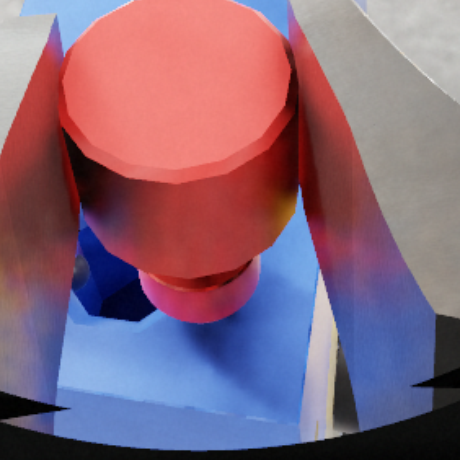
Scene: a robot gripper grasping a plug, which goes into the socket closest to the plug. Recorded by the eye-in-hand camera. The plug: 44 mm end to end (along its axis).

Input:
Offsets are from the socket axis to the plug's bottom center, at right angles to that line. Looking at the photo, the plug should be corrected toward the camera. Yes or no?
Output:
No

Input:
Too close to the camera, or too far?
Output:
Too close.

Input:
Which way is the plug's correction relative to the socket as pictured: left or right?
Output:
Left

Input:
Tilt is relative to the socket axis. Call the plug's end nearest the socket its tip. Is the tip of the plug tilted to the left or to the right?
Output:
The tip is tilted to the left.

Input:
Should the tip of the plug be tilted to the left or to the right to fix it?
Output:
The tip should be tilted to the right.

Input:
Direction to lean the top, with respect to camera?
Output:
Toward the camera.

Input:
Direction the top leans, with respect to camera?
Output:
Away from the camera.
